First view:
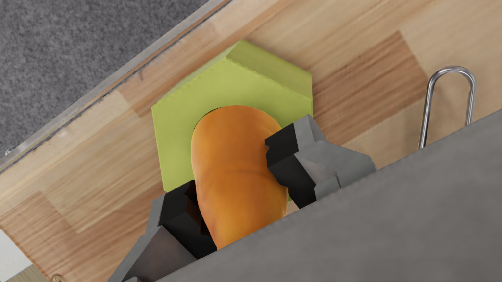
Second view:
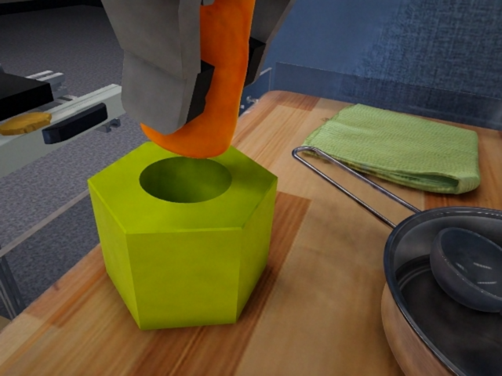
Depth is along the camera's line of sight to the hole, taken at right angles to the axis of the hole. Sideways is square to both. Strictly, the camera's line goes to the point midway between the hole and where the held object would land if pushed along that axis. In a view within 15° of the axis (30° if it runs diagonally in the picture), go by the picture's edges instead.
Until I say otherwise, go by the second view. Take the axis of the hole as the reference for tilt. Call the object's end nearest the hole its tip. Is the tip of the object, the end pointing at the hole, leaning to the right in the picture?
No

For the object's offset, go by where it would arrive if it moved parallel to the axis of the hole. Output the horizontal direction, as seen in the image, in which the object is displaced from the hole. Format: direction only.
right

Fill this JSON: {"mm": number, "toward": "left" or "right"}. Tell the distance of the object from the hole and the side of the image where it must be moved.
{"mm": 0.7, "toward": "left"}

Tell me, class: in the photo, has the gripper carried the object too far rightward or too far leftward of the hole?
It has carried it too far rightward.

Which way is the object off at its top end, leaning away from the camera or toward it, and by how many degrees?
Toward the camera, 8°

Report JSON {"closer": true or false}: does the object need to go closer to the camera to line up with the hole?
{"closer": true}

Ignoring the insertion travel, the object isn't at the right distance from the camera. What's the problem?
It's too far from the camera.
